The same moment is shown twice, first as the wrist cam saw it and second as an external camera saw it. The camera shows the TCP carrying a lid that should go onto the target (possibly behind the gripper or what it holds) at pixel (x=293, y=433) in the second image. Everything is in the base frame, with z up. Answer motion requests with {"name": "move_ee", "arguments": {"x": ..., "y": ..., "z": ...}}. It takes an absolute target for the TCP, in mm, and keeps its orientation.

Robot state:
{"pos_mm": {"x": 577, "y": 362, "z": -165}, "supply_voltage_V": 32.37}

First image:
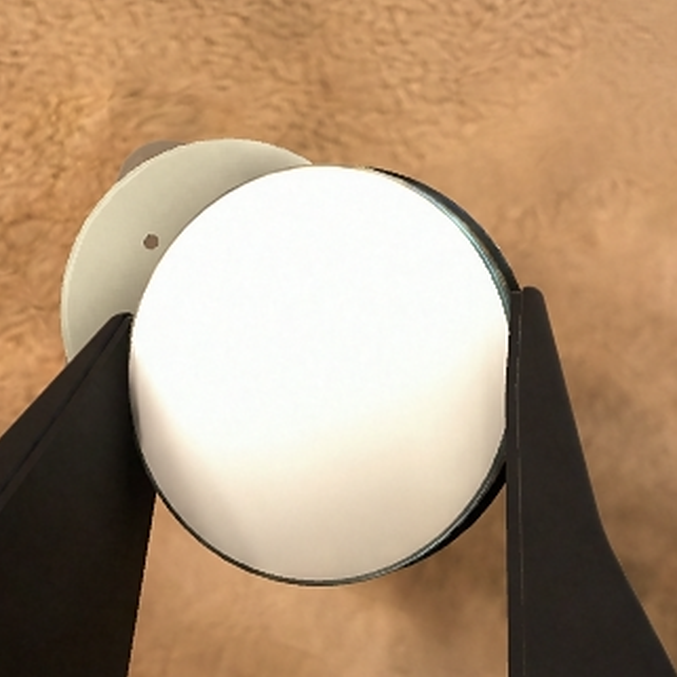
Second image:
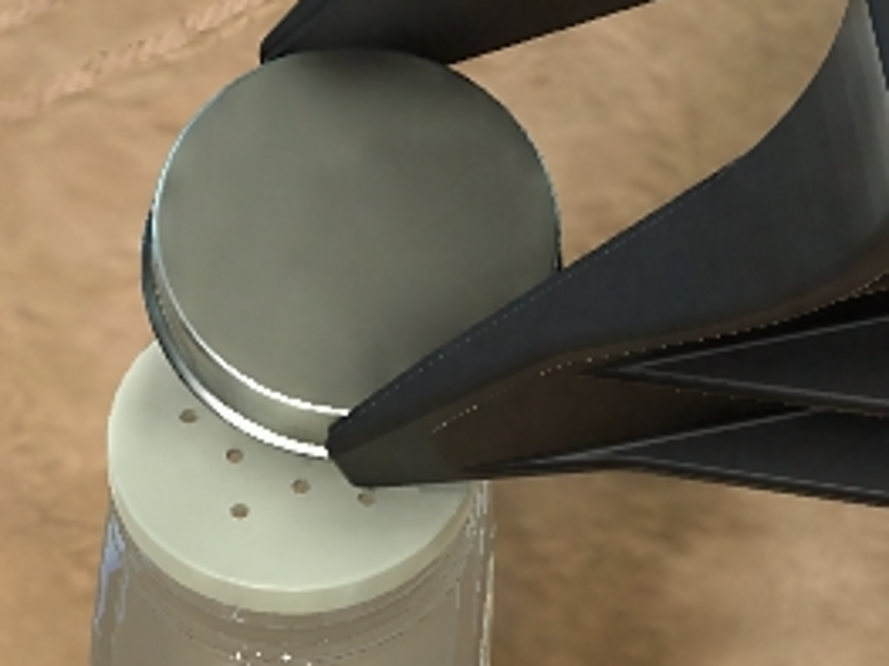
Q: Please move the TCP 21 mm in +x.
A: {"name": "move_ee", "arguments": {"x": 598, "y": 362, "z": -165}}
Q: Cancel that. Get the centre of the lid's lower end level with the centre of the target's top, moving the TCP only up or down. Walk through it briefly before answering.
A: Now at {"x": 577, "y": 362, "z": -165}
Move by {"x": 0, "y": 0, "z": -9}
x: 577 + 0 = 577
y: 362 + 0 = 362
z: -165 - 9 = -174
Answer: {"name": "move_ee", "arguments": {"x": 577, "y": 362, "z": -174}}
